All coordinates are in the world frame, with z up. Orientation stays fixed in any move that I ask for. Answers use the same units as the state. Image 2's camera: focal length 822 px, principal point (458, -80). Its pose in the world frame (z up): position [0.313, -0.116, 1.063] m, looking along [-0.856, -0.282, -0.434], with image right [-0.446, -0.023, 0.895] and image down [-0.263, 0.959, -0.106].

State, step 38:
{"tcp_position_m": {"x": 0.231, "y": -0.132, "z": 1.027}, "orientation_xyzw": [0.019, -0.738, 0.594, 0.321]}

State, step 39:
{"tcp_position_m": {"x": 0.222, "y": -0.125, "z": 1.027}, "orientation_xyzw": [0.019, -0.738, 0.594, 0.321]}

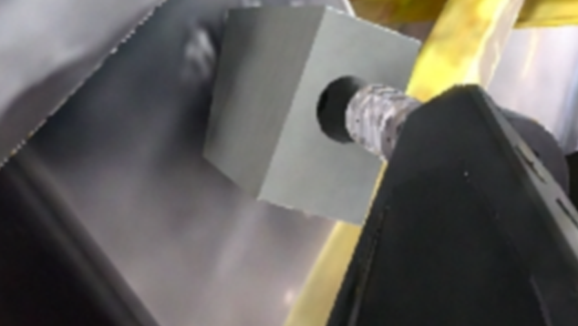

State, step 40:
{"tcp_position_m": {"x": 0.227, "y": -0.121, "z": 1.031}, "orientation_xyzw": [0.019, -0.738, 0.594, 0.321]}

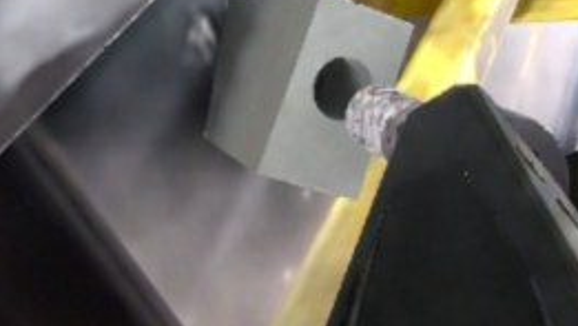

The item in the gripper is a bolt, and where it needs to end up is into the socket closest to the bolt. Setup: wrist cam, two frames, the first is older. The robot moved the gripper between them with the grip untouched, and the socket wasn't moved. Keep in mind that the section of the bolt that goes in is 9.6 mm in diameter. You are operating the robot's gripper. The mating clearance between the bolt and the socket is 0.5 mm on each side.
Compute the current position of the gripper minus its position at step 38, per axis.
{"x": -0.004, "y": 0.011, "z": 0.004}
